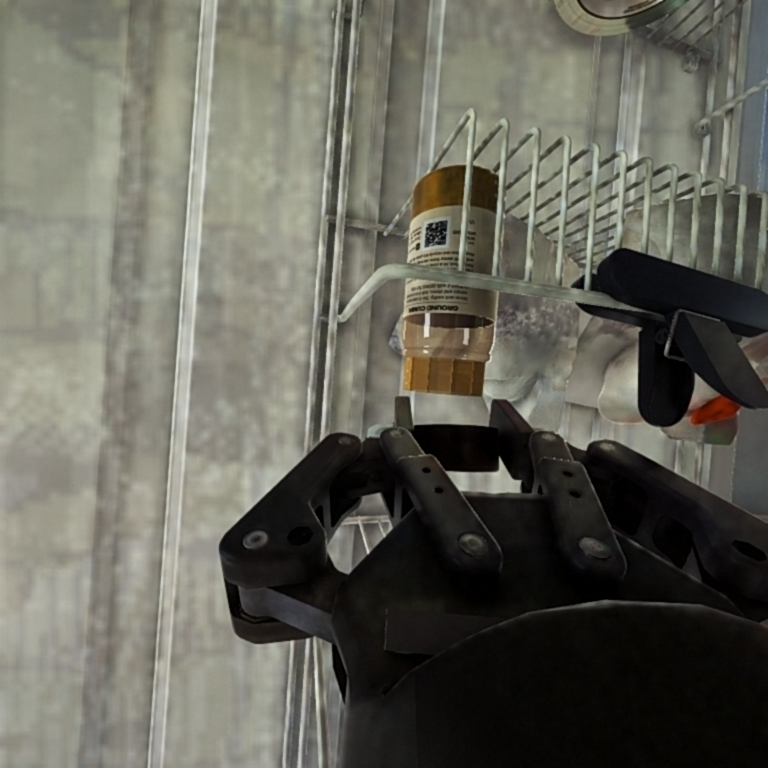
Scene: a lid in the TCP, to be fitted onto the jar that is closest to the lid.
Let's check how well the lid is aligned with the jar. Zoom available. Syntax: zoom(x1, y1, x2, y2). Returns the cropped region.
zoom(310, 310, 520, 520)
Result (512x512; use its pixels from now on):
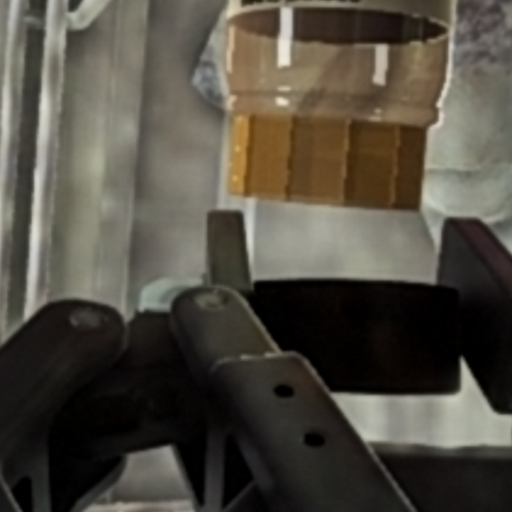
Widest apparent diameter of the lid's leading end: 225 px
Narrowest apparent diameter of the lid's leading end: 20 px
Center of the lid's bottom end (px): (342, 289)
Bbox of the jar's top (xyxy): [229, 193, 421, 210]
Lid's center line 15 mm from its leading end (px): (343, 365)
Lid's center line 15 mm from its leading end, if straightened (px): (336, 363)
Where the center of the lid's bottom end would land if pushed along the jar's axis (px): (350, 203)
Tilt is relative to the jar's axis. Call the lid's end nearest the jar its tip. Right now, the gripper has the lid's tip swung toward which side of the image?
Left
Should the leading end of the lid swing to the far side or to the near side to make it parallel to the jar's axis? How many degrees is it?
Near side, 13°
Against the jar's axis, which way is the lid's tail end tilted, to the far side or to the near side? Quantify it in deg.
Near side, 13°
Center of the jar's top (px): (323, 201)
